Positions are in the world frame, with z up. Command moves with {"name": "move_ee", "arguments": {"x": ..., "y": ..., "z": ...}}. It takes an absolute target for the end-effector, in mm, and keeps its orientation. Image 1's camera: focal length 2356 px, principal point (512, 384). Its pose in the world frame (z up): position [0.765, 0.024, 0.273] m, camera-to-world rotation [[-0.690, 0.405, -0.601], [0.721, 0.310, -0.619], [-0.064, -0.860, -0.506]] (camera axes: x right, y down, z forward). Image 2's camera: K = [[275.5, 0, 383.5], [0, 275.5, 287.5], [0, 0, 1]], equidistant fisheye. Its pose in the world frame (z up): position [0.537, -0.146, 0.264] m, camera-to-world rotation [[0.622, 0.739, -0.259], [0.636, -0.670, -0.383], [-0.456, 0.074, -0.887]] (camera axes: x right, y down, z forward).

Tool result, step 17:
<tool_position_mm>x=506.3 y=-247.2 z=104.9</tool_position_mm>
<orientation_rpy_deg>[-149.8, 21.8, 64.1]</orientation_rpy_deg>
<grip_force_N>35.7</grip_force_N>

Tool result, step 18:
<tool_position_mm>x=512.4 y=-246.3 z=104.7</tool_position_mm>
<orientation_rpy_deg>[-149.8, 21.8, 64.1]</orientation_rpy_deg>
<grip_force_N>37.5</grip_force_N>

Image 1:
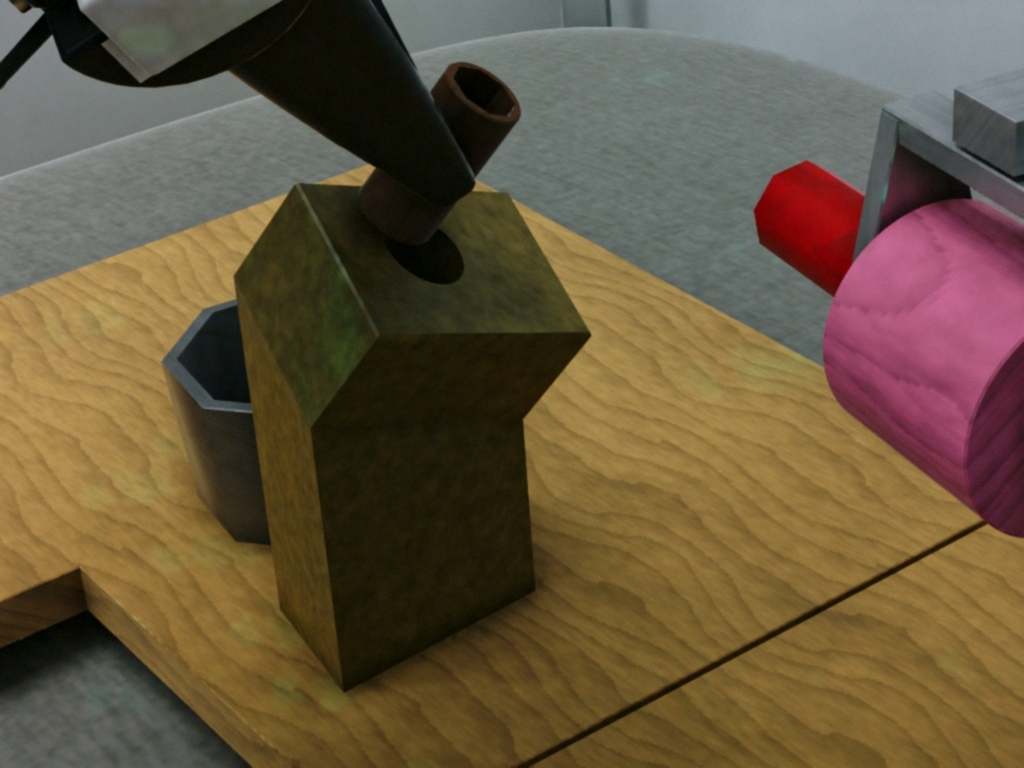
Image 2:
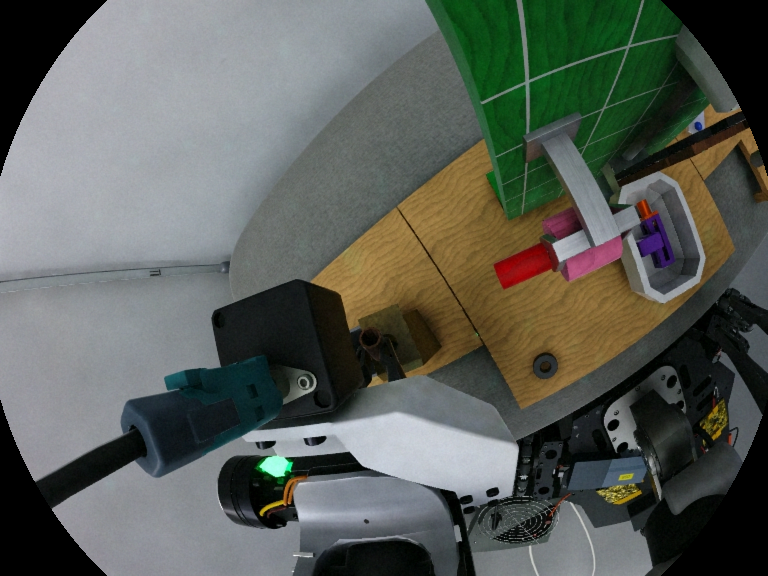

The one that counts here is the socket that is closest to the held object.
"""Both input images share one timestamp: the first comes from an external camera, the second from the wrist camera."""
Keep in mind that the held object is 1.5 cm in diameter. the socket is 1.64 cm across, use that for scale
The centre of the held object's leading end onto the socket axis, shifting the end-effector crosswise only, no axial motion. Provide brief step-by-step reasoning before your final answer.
Now at x=512.4 y=-246.3 z=104.7
Move by x=-2.8 y=5.5 z=-4.6
x: 512.4 - 2.8 = 509.6
y: -246.3 + 5.5 = -240.8
z: 104.7 - 4.6 = 100.1
Final answer: {"name": "move_ee", "arguments": {"x": 509.6, "y": -240.8, "z": 100.1}}
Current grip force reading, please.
37.5 N
